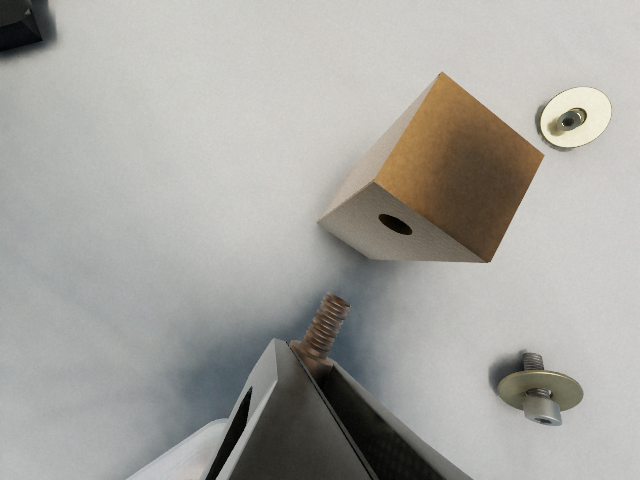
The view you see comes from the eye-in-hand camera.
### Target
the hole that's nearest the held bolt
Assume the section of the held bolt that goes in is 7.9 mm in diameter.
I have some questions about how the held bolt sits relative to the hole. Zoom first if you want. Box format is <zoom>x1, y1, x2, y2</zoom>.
<zoom>220, 200, 440, 420</zoom>
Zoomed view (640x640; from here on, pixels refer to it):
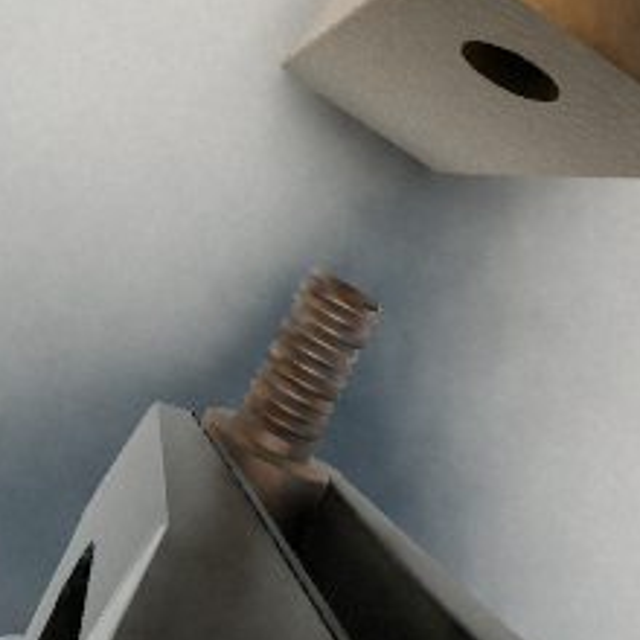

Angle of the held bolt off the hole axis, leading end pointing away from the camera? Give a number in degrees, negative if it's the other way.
0.4

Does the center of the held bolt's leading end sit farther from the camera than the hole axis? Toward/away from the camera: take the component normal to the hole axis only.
Yes

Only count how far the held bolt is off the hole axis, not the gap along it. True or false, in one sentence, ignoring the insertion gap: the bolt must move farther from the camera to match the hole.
False, it must not move farther from the camera.

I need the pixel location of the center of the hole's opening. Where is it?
(509, 72)

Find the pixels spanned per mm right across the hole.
10.6

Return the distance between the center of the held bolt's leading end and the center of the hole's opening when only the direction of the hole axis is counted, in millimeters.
25 mm

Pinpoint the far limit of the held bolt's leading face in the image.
(347, 285)

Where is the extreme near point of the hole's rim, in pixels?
(520, 55)

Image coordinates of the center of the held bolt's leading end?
(346, 284)

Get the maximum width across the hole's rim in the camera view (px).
111 px

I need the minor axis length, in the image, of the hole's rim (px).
37 px

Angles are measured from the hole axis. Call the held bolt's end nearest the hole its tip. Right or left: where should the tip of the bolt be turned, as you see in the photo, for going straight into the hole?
right

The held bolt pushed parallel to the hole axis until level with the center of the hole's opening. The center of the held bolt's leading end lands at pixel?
(476, 67)

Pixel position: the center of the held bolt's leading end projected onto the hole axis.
(373, 301)

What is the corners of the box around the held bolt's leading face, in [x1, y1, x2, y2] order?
[310, 265, 384, 304]

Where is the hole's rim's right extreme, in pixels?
(558, 99)

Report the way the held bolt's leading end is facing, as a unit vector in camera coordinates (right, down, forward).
[0.46, -0.87, 0.17]
